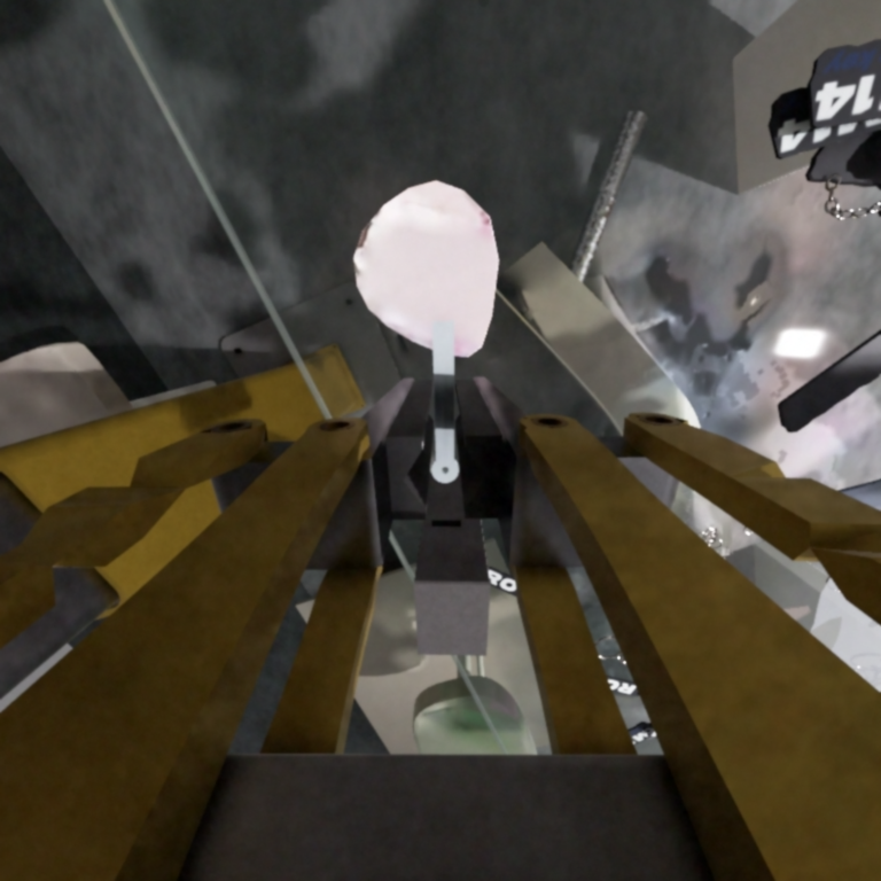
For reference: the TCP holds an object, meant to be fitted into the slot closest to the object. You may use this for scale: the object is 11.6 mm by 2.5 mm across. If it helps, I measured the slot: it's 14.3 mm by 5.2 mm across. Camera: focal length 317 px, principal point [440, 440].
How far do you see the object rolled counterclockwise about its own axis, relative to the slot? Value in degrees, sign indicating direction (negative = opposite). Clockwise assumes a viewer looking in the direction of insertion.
1
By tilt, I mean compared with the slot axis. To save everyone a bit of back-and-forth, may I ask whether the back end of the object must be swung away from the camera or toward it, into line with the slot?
Toward
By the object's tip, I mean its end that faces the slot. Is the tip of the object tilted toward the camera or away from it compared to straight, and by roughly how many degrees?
Toward the camera, 8°
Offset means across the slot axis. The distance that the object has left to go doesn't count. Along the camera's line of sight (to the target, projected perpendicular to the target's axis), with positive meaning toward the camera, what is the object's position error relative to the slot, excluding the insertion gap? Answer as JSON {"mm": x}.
{"mm": 6.3}
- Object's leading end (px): [445, 481]
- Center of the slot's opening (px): [446, 523]
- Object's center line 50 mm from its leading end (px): [443, 364]
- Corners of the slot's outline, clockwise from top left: [431, 520], [460, 520], [461, 526], [431, 526]
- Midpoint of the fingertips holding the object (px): [444, 405]
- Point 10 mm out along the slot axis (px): [446, 505]
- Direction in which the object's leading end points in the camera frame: [0.02, 0.97, 0.24]
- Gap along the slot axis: 26.2 mm
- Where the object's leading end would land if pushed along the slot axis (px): [445, 531]
